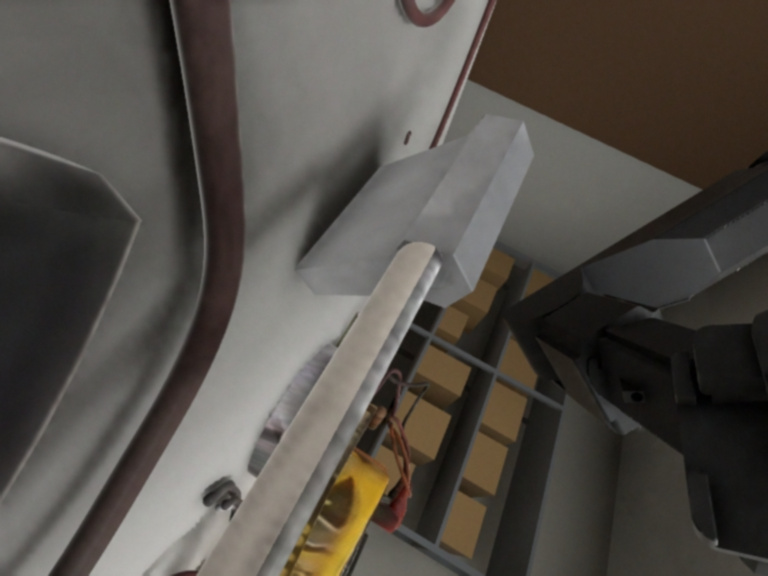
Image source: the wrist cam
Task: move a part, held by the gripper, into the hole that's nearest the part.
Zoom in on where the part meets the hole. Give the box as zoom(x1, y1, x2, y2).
zoom(280, 180, 560, 460)
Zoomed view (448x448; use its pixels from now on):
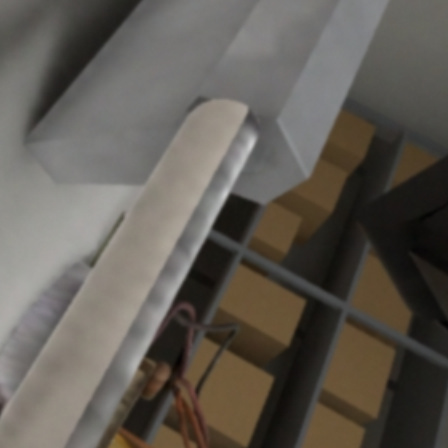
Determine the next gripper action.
Shift the part 3.4 mm right and 7.3 mm away from the camera. Then slide it straight in.
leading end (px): (226, 112)
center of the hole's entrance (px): (233, 154)
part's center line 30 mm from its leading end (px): (103, 326)
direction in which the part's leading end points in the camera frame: [0.44, -0.72, 0.54]
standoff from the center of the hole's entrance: 0.7 mm
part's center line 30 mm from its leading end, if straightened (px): (99, 325)
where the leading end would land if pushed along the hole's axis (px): (228, 108)
